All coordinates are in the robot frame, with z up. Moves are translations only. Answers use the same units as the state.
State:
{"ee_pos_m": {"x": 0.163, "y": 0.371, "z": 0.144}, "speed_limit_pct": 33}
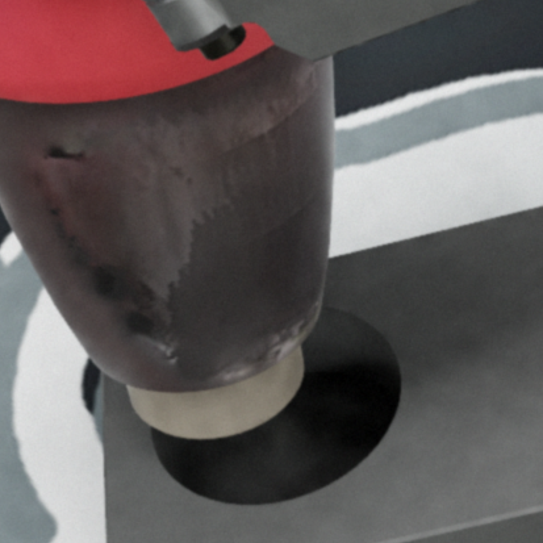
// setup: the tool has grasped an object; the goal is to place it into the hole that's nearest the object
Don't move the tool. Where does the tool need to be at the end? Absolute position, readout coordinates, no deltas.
{"x": 0.163, "y": 0.371, "z": 0.144}

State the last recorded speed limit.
33%
